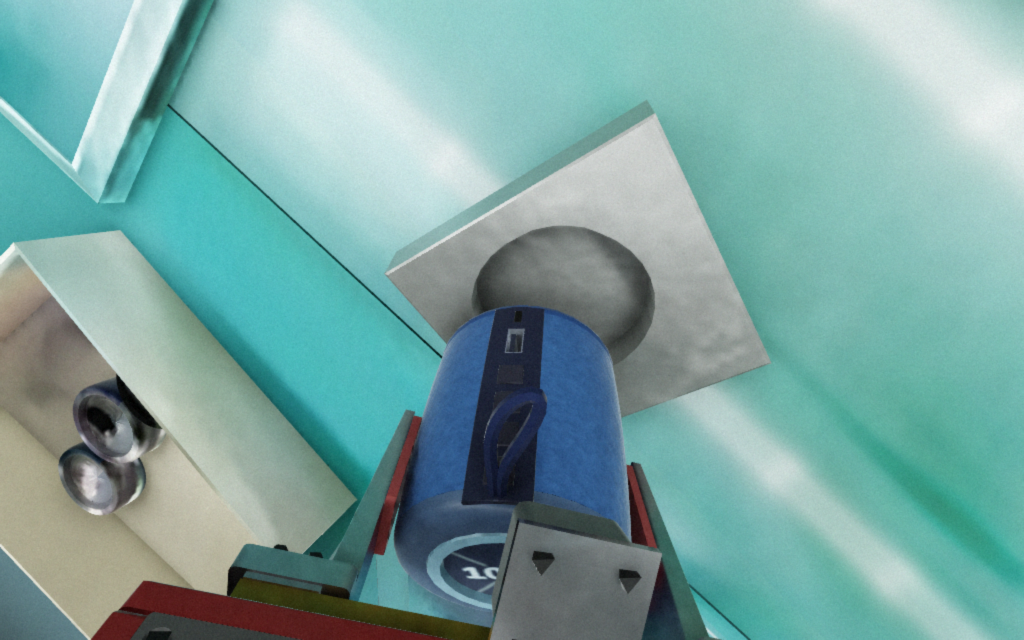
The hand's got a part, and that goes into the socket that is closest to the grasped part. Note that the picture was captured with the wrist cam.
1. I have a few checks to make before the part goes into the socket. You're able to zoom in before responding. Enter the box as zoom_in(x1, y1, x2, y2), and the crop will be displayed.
zoom_in(260, 80, 770, 590)
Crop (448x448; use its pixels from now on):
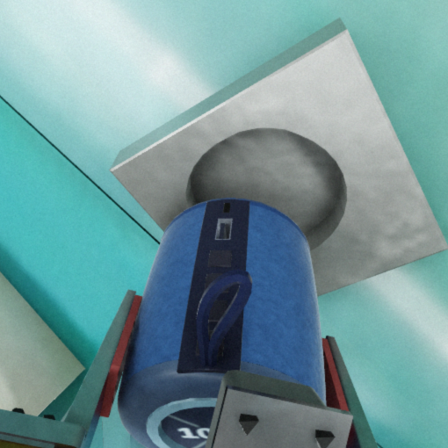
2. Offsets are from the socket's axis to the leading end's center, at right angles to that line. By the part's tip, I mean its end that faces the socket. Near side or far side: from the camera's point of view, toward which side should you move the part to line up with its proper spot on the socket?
Near side
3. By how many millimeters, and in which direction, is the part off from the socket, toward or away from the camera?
27.5 mm away from the camera
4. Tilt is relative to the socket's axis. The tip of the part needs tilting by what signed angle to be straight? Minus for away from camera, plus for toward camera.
-3°
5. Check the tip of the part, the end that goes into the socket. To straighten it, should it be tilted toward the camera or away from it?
Away from it
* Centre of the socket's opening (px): (265, 202)
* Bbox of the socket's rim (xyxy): [186, 127, 346, 262]
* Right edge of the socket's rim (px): (346, 205)
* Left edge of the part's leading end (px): (161, 251)
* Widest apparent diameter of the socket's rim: 161 px
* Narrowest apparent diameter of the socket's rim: 133 px
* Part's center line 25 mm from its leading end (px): (231, 293)
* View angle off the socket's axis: 35 degrees
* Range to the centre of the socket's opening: 21.3 cm
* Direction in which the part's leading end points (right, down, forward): [0.08, -0.63, 0.77]
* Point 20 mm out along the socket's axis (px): (265, 227)
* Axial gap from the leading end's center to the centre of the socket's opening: 8.0 mm
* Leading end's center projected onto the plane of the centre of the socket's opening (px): (235, 244)
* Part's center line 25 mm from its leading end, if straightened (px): (231, 291)
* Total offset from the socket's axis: 30.8 mm
